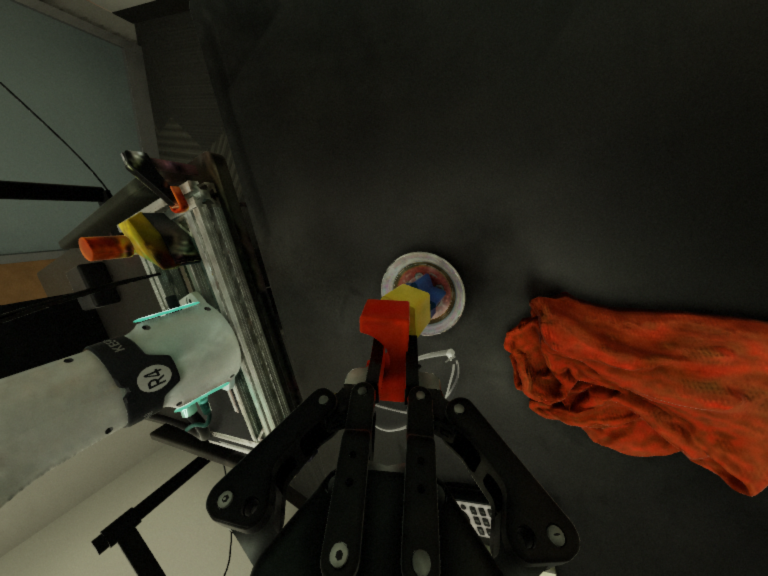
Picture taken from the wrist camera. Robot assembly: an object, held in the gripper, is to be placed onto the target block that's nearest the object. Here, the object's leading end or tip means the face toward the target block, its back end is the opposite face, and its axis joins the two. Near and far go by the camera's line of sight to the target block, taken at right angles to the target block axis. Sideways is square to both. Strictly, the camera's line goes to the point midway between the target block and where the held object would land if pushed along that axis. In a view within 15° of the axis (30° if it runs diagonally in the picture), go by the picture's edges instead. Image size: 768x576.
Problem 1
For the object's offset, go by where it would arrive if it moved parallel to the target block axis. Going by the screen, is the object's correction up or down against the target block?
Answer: The correction is up on the screen.
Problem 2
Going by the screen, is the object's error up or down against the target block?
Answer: The error is down on the screen.
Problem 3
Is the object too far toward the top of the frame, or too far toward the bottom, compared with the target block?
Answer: Too far toward the bottom
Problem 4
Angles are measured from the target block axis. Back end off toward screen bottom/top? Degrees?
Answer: Toward screen bottom, 17°
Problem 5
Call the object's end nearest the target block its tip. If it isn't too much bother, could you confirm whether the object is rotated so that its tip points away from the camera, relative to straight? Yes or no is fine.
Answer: Yes
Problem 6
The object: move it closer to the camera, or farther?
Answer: Closer
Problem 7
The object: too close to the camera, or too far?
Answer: Too far
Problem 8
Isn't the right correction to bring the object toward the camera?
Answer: Yes
